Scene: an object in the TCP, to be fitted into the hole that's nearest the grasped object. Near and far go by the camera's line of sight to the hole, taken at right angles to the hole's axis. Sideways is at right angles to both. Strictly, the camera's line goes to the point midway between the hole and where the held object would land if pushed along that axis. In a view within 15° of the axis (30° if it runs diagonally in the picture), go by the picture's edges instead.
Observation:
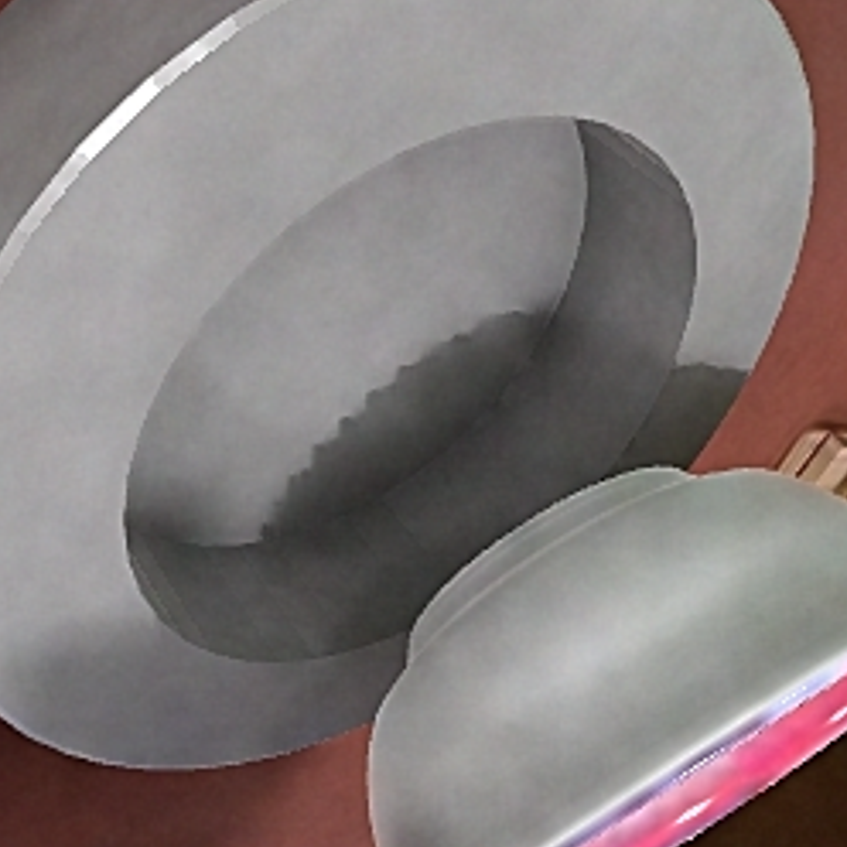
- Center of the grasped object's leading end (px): [552, 570]
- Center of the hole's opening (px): [440, 422]
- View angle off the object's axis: 72.8 degrees
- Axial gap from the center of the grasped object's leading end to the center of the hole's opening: 7.4 mm
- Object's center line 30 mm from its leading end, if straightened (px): [706, 740]
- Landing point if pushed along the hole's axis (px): [518, 532]
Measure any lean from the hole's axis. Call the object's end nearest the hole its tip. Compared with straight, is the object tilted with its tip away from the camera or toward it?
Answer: It's tilted with its tip toward the camera.
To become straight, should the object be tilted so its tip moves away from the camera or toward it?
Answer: It should be tilted so its tip moves away from the camera.
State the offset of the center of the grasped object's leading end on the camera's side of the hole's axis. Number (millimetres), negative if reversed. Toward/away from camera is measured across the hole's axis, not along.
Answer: -30.5
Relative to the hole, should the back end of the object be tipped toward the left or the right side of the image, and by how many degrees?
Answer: Toward the right side, 8.4 degrees
